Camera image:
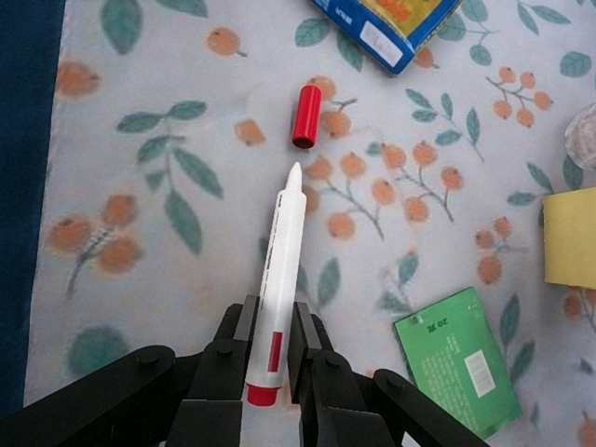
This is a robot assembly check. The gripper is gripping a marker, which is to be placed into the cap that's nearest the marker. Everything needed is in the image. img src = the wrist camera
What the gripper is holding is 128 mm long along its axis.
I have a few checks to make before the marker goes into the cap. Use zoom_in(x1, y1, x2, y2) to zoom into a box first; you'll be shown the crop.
zoom_in(250, 120, 350, 220)
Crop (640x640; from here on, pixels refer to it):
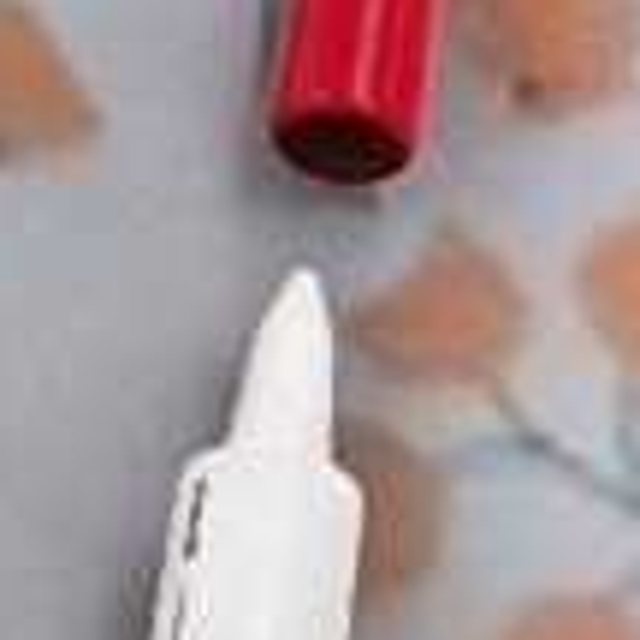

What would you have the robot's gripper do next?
Tilt the marker's back end 15.5° away from the camera, pivoting on its leading end. Shift the marker 2.4 mm toward the camera. Then push it straight in.
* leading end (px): (304, 278)
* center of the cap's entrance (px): (340, 149)
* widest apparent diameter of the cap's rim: 131 px
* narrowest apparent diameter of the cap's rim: 67 px
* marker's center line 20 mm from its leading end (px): (279, 440)
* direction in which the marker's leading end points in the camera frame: [0.12, -0.91, 0.40]
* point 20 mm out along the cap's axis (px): (311, 332)
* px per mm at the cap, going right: 9.6
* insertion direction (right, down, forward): [0.15, -0.98, 0.14]

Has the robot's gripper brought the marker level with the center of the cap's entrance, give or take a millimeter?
no
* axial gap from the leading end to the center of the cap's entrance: 13.4 mm
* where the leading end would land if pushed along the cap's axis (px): (323, 158)
